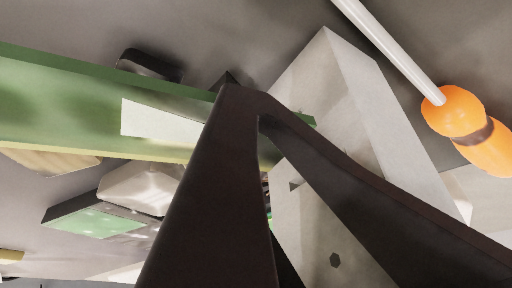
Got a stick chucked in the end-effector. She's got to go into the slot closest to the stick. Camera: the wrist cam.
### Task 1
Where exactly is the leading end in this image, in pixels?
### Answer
[288, 147]

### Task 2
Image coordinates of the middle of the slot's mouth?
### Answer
[314, 170]

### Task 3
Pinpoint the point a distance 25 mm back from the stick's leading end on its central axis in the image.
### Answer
[222, 136]

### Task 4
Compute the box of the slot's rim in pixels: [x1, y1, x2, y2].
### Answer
[288, 144, 347, 191]

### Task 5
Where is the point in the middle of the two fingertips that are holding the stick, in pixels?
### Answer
[224, 131]

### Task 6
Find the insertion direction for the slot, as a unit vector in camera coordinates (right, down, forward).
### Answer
[0.84, 0.27, 0.46]

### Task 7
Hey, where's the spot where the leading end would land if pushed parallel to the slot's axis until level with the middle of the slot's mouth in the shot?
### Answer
[318, 157]

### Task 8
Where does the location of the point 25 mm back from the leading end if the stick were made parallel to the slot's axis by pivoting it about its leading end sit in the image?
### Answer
[225, 125]

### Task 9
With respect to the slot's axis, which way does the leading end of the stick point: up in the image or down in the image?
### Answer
Up

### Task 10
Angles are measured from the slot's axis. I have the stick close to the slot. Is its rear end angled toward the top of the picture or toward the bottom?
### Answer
Bottom

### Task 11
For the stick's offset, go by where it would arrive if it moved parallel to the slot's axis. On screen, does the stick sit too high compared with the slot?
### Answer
Yes

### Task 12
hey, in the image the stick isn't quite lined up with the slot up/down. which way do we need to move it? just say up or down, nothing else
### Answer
down

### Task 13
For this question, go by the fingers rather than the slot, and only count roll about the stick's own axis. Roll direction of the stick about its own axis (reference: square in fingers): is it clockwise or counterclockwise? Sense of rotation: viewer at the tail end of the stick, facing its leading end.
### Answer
Clockwise
